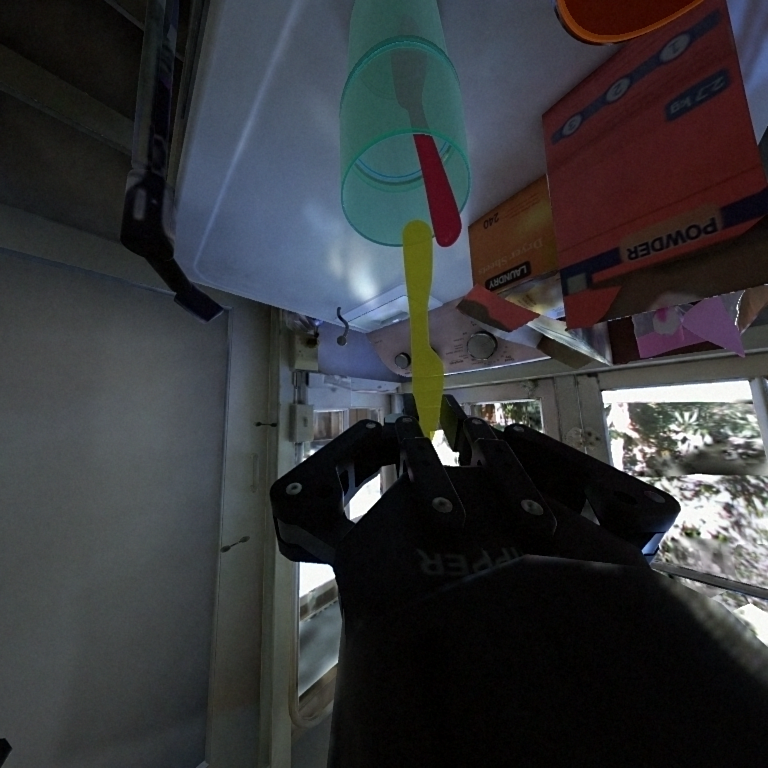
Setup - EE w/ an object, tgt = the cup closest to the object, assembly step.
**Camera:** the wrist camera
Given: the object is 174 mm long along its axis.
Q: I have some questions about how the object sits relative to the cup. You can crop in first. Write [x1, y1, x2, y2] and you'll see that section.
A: [300, 40, 570, 310]
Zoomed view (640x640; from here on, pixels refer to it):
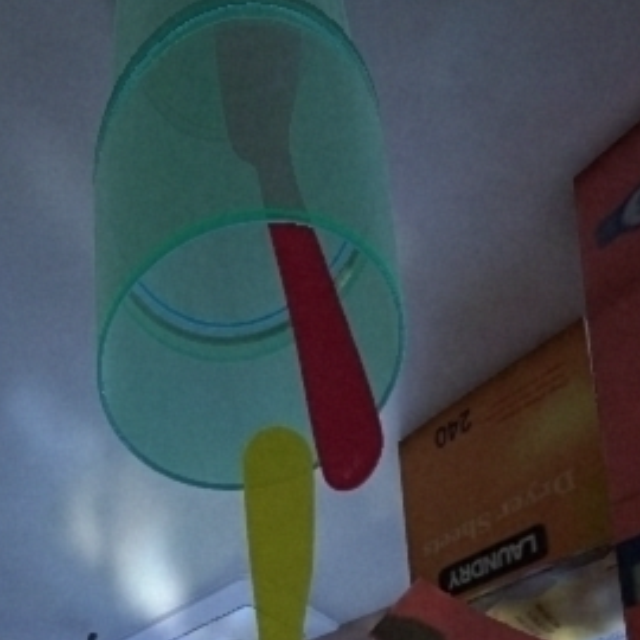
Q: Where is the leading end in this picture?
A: (275, 427)
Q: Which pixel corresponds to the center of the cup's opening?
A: (248, 387)
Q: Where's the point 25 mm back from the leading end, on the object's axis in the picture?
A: (279, 506)
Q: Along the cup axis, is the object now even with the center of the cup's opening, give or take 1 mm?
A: Yes
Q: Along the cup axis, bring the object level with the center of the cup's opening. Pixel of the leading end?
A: (275, 427)
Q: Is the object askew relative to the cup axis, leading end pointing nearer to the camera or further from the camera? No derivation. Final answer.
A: Nearer
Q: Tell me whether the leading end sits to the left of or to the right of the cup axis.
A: Right
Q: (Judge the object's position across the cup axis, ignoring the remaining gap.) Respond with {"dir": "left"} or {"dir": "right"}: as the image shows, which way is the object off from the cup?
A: {"dir": "right"}
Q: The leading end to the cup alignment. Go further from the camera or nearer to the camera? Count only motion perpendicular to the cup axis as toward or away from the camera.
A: Nearer
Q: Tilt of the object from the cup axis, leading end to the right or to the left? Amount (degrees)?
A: 1° right
